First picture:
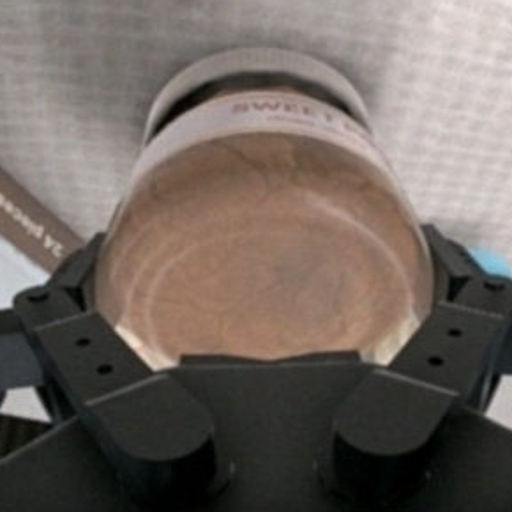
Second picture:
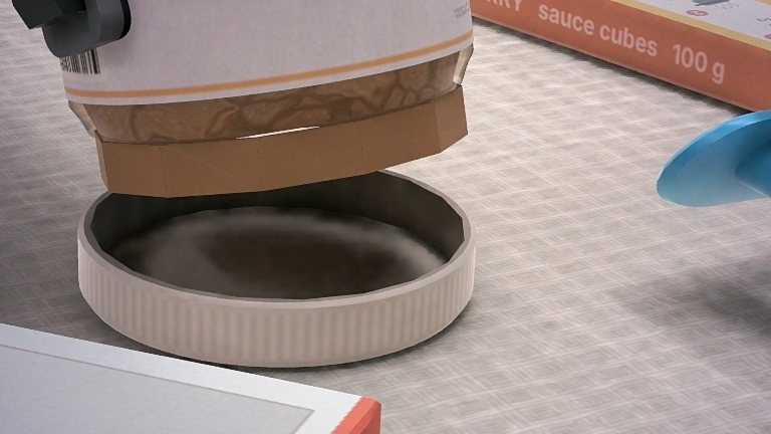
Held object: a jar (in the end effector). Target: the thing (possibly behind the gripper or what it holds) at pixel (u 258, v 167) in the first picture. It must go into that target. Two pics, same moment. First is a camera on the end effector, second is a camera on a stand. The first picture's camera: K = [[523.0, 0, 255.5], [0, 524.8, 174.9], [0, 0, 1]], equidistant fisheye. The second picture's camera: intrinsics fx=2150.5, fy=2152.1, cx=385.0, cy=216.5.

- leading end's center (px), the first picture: (262, 195)
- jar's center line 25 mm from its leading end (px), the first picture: (263, 237)
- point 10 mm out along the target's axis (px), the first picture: (259, 187)
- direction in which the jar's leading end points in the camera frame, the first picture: [0.00, -0.46, 0.89]
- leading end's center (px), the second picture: (283, 156)
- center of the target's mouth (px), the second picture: (278, 223)
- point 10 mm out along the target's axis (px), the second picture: (279, 178)
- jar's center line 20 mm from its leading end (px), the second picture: (270, 60)
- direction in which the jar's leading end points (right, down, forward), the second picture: [0.13, 0.97, 0.19]
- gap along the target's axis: 14.4 mm
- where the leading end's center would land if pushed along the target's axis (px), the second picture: (281, 221)
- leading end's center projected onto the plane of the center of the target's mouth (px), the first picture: (261, 166)
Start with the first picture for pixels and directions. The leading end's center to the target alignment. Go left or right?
left
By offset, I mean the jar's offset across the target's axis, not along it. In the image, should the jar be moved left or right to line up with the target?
Left
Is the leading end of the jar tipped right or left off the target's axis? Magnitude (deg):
0.4° right
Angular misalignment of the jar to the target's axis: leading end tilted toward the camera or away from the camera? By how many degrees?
14.7° away
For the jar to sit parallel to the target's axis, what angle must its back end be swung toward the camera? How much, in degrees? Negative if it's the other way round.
-14.7
